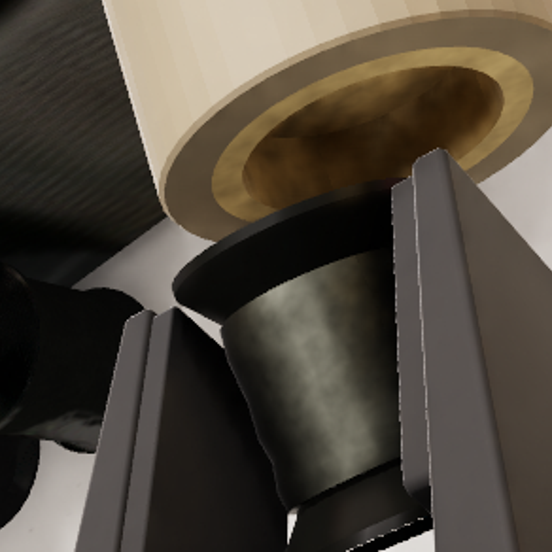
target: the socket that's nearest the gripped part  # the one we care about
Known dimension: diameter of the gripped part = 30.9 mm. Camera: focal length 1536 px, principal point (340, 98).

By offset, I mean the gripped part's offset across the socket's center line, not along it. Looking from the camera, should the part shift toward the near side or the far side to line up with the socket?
Near side
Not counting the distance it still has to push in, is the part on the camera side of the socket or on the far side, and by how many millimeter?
On the far side, 1 mm.
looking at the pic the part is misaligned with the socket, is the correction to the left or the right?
to the right
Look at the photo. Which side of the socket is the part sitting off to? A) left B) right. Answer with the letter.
A
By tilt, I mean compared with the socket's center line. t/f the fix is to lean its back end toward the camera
true
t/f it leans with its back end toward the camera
false
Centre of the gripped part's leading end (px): (300, 240)
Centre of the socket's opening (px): (374, 143)
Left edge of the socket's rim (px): (244, 188)
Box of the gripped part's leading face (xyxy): [171, 177, 426, 298]
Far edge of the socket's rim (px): (389, 195)
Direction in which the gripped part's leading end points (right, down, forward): [-0.37, -0.87, 0.31]
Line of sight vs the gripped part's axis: 76°
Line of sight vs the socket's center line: 65°
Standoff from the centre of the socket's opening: 8 mm
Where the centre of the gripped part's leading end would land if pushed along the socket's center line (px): (281, 181)
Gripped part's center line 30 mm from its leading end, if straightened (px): (384, 493)
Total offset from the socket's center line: 12 mm
